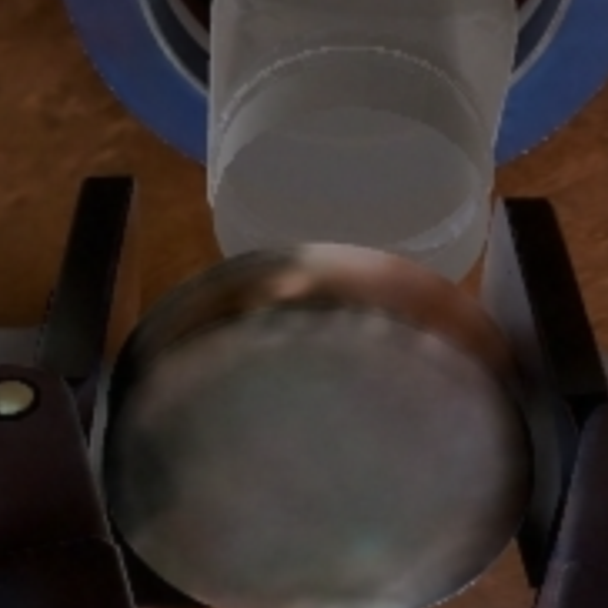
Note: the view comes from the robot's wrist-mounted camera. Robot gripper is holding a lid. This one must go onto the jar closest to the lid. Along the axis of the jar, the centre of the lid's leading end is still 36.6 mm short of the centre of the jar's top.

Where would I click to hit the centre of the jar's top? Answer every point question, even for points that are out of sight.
[349, 224]
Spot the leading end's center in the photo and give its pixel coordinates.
[316, 419]
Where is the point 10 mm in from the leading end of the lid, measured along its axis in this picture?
[314, 481]
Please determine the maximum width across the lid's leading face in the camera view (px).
418 px
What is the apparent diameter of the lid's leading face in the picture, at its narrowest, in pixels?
325 px
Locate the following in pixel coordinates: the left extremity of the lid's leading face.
[108, 413]
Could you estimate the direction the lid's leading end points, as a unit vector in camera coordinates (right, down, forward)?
[0.06, -0.56, 0.83]
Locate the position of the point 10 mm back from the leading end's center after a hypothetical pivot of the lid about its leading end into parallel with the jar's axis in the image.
[312, 492]
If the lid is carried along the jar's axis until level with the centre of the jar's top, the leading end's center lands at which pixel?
[325, 207]
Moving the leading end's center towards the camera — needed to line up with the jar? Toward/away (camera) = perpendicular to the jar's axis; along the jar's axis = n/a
no
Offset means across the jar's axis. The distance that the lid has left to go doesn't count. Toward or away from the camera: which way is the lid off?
Toward the camera
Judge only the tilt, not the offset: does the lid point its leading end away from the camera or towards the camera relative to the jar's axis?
away
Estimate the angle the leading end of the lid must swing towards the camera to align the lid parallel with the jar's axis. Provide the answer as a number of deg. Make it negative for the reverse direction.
9.4
